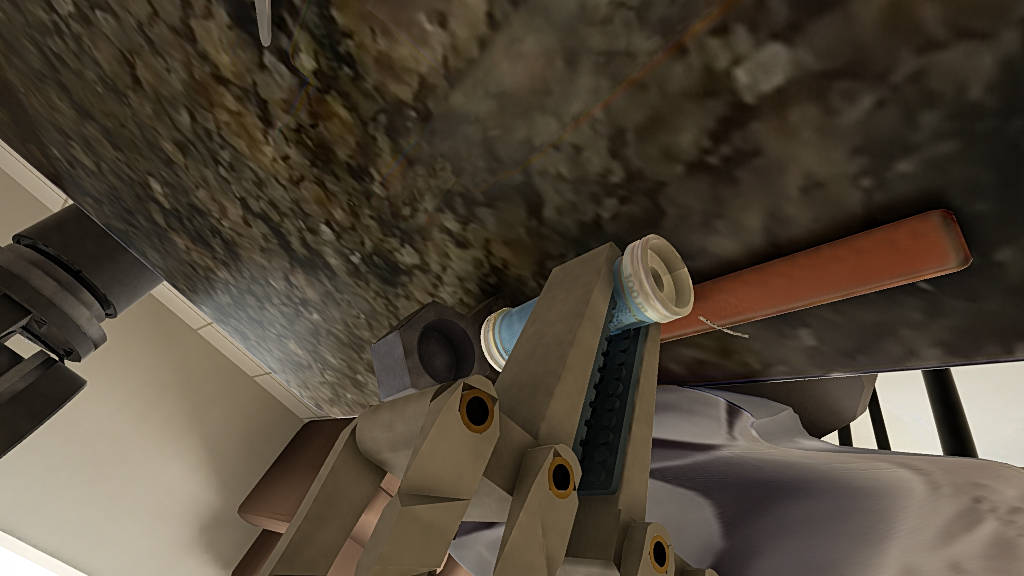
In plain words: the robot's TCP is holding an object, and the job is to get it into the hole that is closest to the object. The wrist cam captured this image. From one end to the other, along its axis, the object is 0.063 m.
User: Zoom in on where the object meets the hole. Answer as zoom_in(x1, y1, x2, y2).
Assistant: zoom_in(360, 190, 710, 540)
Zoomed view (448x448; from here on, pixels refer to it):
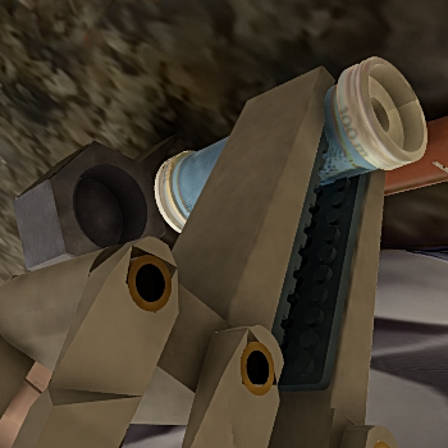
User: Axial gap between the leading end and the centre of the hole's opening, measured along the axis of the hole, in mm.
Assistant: 11.8 mm
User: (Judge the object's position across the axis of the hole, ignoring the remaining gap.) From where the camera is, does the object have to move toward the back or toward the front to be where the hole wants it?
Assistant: front
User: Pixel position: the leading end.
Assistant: (185, 196)
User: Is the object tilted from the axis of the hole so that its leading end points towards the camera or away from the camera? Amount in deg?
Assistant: Towards, 0.4°
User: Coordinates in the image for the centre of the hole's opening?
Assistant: (111, 206)
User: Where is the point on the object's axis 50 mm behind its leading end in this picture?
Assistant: (348, 128)
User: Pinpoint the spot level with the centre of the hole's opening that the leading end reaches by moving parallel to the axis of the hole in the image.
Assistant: (157, 208)
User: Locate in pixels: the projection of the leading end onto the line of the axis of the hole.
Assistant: (138, 193)
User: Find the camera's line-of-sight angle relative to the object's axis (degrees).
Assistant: 43.2°
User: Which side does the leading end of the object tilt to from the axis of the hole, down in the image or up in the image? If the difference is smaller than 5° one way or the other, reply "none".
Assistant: none
